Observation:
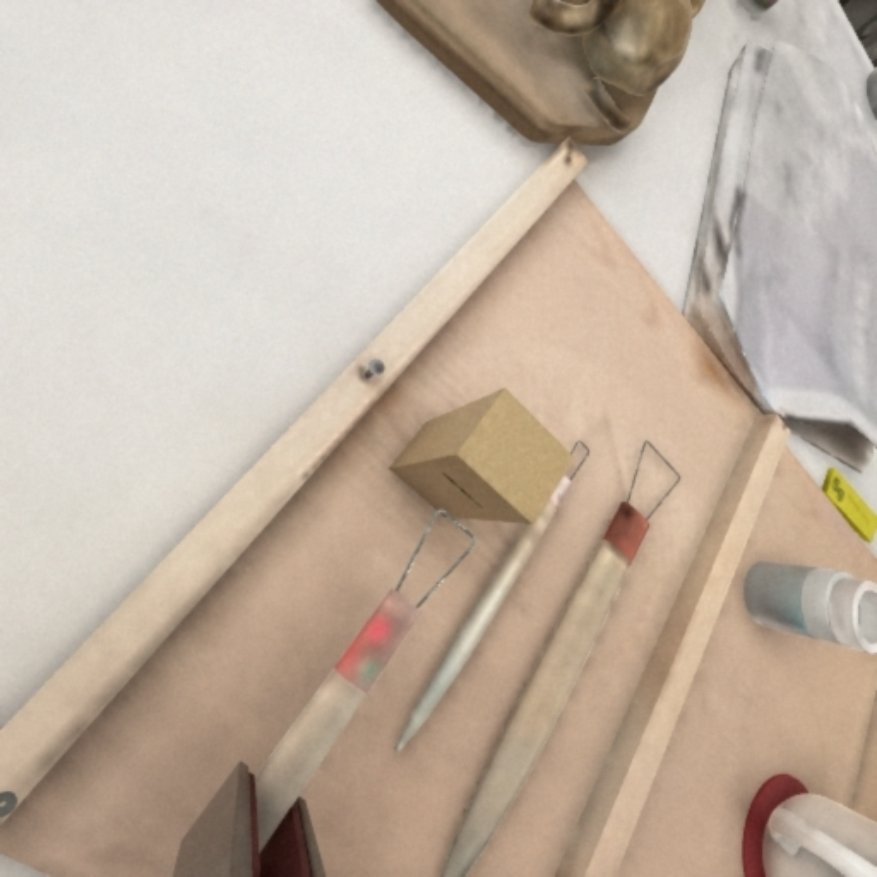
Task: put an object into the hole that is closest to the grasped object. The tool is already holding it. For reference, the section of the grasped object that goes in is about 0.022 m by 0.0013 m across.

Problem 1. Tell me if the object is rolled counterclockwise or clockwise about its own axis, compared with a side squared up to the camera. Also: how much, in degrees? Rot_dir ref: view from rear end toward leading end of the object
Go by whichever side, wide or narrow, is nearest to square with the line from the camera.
Clockwise, 23 degrees
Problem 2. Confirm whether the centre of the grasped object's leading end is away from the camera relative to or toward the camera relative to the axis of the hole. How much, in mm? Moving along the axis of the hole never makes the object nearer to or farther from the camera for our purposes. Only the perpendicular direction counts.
Can't tell exactly from this view: probably between 15 mm toward and 4 mm toward. A closer look or another angle would help.
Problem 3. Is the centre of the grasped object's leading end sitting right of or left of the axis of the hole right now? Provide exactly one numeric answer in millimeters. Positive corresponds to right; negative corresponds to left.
6
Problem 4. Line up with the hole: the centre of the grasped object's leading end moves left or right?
Left
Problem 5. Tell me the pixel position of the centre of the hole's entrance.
(463, 491)
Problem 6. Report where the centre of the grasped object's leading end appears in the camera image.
(459, 523)
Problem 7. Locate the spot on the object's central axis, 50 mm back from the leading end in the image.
(381, 636)
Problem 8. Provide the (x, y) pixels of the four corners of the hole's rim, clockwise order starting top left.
(441, 473), (444, 472), (484, 508), (480, 508)
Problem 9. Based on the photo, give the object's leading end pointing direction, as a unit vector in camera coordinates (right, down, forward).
[0.58, -0.74, 0.34]
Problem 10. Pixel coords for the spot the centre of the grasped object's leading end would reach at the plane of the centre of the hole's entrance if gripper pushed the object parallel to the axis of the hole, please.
(478, 495)
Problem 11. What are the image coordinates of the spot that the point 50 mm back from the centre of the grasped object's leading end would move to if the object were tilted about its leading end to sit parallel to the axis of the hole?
(381, 636)
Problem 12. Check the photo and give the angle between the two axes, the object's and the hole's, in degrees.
1 degree
